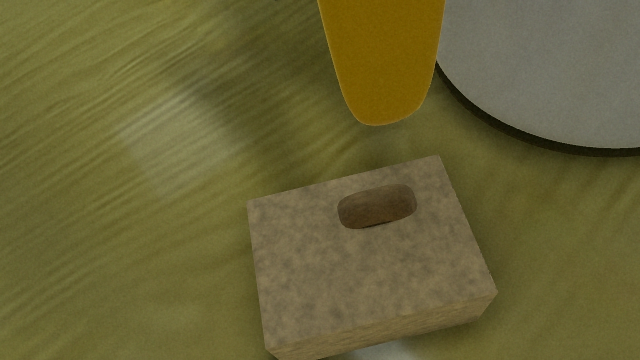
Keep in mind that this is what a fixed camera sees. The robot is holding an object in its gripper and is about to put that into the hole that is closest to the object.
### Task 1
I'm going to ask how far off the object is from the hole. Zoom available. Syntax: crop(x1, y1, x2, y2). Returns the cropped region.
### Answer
crop(220, 0, 570, 350)
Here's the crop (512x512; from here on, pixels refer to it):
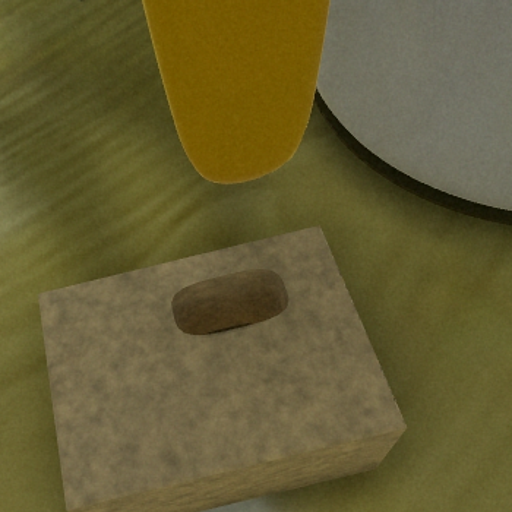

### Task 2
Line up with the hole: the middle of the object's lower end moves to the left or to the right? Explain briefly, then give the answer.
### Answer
Bottom at (245, 171), hole at (229, 301)
Gap along the axis ≈ 32.7 mm
Pushed straight in, it lands at (243, 275)
Its miss has a component of 14.7 px to the right
Scale that way ≈ 5.15 px/mm
Offset = 14.7 / 5.15 = 2.9 mm
Answer: Left

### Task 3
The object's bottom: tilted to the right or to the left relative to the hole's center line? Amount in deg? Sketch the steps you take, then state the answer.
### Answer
Bottom at (245, 171)
20 mm back along its center line: (240, 69)
If it were straight, that would be at (246, 72)
The difference has a component of 6.2 px to the left
At about 7.87 px/mm, that's 6.2 / 7.87 = 0.8 mm
Its top leans asin(0.8 / 20) = 2° that way, so its bottom points to the right
Answer: 2° right

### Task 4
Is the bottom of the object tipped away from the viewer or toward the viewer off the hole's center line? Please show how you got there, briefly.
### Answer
If it were straight, the object would be seen about 39° from end-on
It's seen about 41° from end-on
Its top leans 41 - 39 = 2° away from the viewer, so its bottom points toward the viewer
Answer: Toward

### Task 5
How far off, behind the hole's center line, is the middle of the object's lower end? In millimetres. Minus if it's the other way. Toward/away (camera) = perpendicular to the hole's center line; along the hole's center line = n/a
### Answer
+5.8

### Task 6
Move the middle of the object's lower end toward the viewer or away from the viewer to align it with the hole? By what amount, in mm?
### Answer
5.8 mm toward
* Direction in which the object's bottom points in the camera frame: [0.16, 0.54, 0.83]
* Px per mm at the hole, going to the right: 5.2
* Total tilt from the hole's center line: 3°
